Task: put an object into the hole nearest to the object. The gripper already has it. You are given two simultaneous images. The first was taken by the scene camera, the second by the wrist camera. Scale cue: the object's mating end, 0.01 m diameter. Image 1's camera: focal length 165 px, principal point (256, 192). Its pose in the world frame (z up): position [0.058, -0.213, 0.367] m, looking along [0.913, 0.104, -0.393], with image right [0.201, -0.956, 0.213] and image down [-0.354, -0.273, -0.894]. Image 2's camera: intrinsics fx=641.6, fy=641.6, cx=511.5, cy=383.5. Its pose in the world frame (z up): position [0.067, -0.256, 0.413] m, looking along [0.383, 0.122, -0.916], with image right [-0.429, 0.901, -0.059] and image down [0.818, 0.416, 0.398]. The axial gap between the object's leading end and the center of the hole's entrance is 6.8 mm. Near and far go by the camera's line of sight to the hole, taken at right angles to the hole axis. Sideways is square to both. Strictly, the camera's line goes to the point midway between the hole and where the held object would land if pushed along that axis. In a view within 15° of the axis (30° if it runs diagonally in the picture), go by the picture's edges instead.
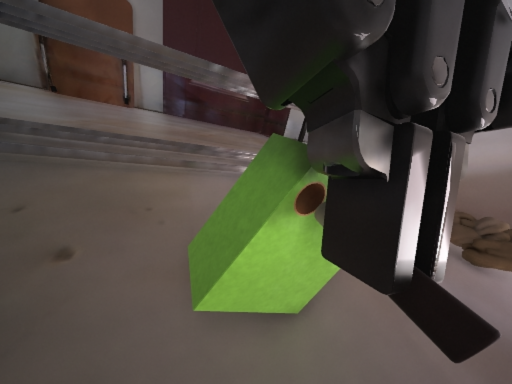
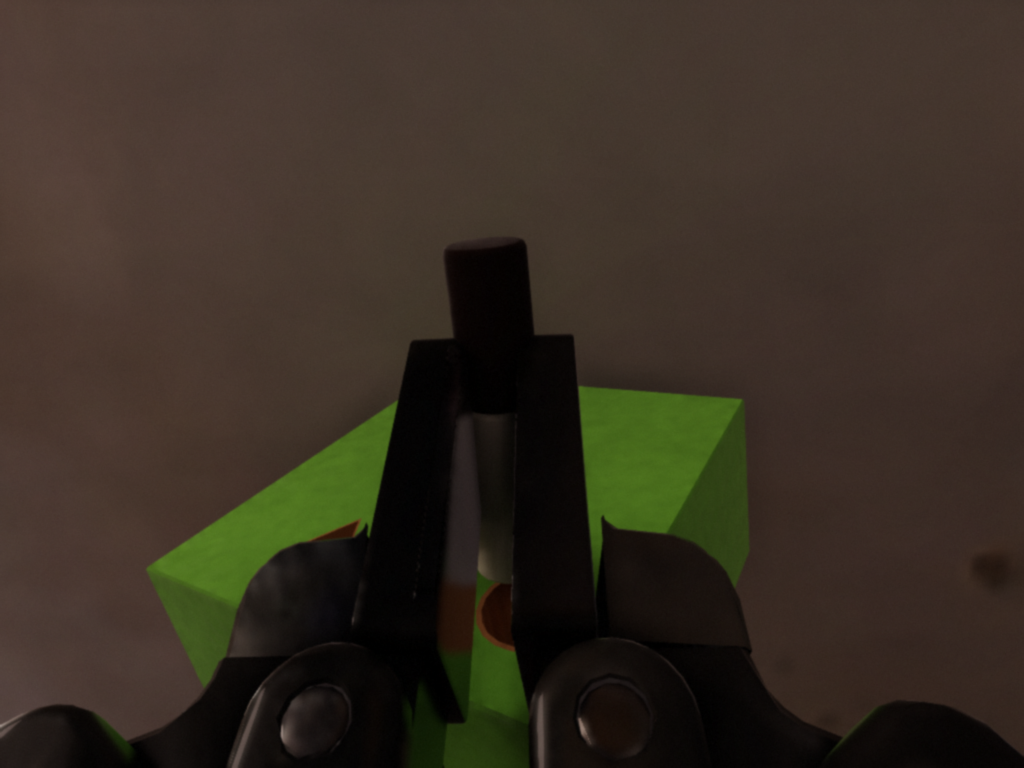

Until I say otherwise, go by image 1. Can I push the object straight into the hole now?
No. Tilt the object's back end 5° toward the top of the picture and 5° further from the camera, pivoting on its leading end. Move the object 2.7 mm nearer to the camera. Then push it straight in.
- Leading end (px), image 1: (324, 210)
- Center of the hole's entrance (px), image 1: (310, 199)
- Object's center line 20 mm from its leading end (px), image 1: (364, 248)
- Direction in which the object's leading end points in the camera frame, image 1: [-0.27, -0.48, 0.84]
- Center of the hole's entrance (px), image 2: (534, 606)
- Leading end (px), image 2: (510, 563)
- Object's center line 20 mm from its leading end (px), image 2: (503, 434)
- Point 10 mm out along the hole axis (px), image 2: (522, 549)
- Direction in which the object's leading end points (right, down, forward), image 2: [0.05, 0.93, 0.36]
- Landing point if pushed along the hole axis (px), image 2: (518, 600)
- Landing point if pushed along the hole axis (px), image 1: (313, 202)
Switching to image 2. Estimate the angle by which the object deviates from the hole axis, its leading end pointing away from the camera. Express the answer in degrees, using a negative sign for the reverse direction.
-1
